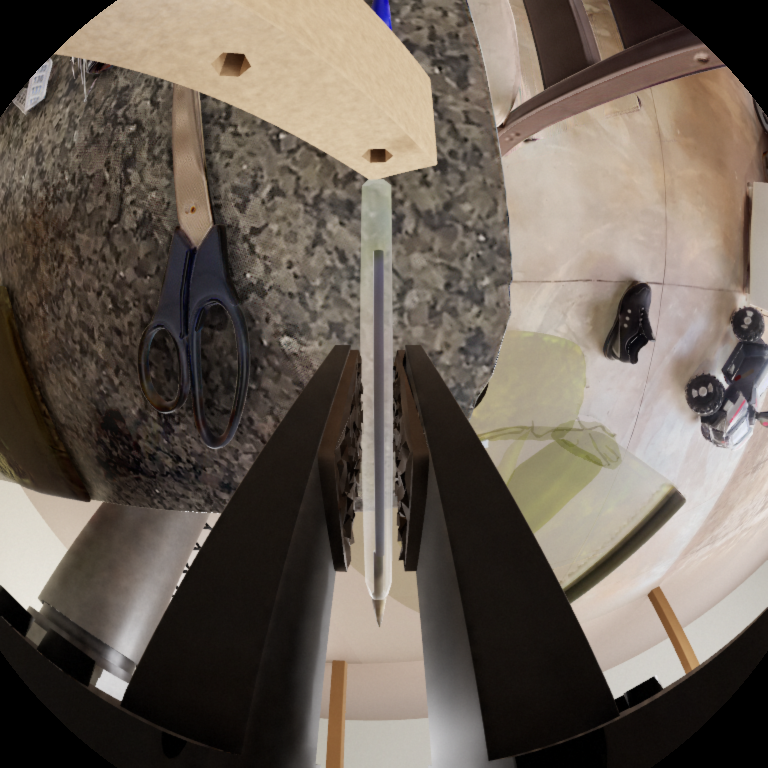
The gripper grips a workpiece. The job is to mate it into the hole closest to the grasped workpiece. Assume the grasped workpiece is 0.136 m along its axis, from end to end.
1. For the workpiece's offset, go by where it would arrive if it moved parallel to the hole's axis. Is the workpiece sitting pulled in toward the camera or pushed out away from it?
Pulled in toward the camera, 3.8 mm.
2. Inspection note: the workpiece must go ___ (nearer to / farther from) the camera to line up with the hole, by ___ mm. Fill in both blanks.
Farther from, 3.8 mm
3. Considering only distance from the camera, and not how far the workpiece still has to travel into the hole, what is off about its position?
It is too close to the camera
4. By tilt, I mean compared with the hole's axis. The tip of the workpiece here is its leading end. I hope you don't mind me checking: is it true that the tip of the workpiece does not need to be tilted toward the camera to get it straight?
No
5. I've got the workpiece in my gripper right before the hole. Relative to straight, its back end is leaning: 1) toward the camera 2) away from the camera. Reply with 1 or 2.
1
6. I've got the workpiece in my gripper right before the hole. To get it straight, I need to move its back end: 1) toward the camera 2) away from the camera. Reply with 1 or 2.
2
